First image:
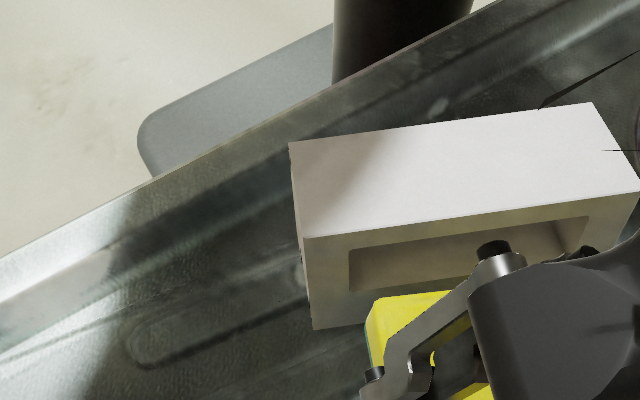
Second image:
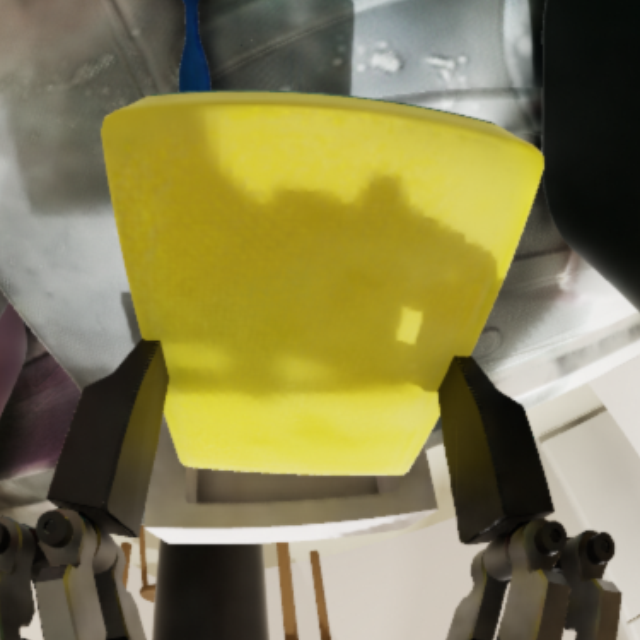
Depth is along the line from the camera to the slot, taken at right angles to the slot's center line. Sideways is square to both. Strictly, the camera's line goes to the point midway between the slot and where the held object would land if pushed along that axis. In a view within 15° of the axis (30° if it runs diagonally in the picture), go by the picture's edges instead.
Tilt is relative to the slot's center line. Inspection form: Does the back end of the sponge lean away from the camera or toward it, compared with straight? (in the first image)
The back end leans 10° away from the camera.

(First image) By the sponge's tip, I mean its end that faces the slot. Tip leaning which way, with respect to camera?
Toward the camera.

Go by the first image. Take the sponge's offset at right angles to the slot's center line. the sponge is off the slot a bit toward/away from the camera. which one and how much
away, 2 mm

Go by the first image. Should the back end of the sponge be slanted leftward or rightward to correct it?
It should be slanted rightward.
